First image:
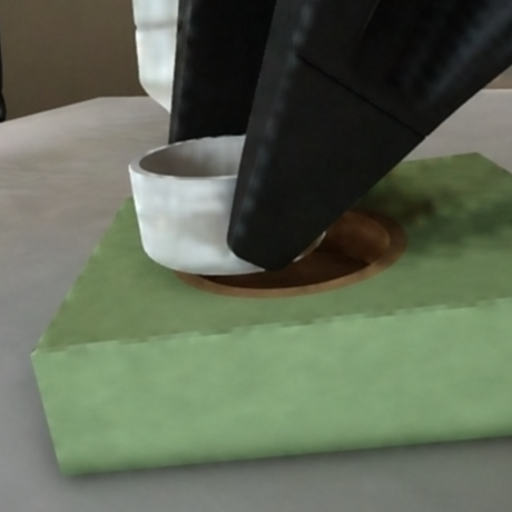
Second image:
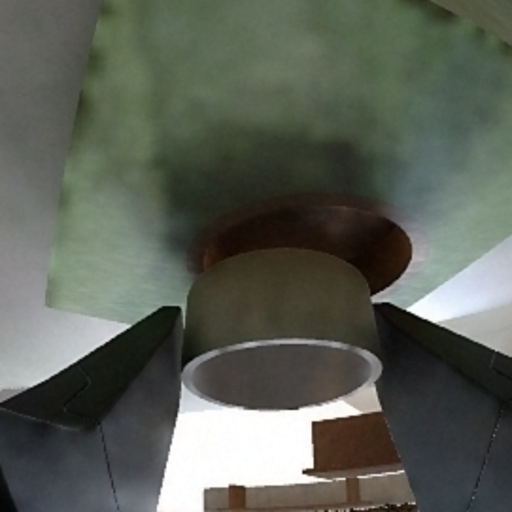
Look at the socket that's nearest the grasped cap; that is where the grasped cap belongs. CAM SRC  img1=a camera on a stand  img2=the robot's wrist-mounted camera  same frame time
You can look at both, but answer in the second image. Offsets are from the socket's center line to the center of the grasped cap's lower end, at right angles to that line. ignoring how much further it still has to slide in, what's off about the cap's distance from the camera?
it's too far
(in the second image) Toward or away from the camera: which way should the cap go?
Toward the camera
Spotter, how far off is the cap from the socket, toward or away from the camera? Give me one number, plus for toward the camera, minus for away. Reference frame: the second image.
-9 mm
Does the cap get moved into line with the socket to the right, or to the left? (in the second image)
right
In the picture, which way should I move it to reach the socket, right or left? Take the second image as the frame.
right
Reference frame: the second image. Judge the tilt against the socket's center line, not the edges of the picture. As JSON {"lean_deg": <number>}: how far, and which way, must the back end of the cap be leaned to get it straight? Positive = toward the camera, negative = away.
{"lean_deg": -3}
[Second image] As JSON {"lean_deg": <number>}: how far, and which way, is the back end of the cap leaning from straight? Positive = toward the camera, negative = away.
{"lean_deg": 3}
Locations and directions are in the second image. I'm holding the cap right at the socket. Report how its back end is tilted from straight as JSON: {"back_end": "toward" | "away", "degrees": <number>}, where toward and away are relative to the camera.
{"back_end": "toward", "degrees": 3}
